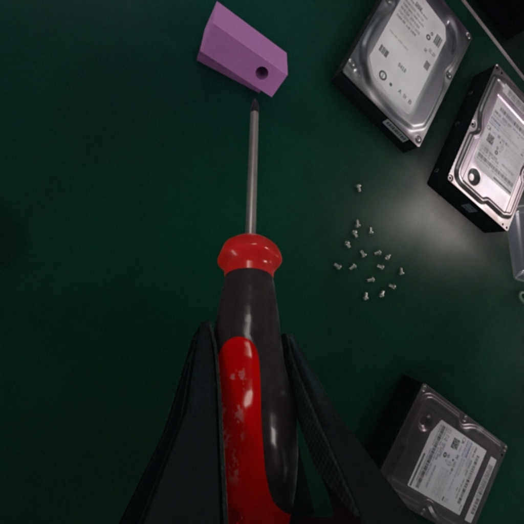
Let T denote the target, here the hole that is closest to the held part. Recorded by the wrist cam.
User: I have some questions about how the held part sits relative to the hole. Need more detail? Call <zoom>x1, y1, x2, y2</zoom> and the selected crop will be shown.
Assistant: <zoom>220, 50, 320, 150</zoom>
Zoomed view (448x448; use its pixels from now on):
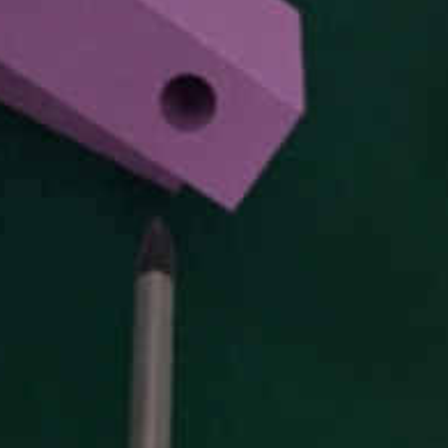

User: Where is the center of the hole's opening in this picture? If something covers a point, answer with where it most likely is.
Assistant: (188, 103)

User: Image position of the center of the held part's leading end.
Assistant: (156, 221)

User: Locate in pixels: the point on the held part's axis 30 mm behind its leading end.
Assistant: (150, 370)

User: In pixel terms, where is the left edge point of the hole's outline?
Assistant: (159, 101)

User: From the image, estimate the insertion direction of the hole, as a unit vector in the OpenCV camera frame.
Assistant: [0.01, -0.86, 0.51]

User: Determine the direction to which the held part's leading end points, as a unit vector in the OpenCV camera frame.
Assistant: [0.02, -0.87, 0.50]

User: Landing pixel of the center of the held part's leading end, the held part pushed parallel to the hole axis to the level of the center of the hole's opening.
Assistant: (161, 102)

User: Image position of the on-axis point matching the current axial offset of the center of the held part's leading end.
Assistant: (185, 221)

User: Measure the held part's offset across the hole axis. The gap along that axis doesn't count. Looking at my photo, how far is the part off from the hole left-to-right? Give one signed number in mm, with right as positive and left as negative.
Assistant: -3.8 mm

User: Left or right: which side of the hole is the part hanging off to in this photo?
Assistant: left

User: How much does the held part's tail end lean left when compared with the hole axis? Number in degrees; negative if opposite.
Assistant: 0

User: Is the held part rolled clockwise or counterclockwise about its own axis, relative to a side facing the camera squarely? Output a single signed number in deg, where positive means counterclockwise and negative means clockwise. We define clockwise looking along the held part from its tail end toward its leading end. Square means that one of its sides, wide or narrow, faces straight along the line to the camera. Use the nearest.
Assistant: -30
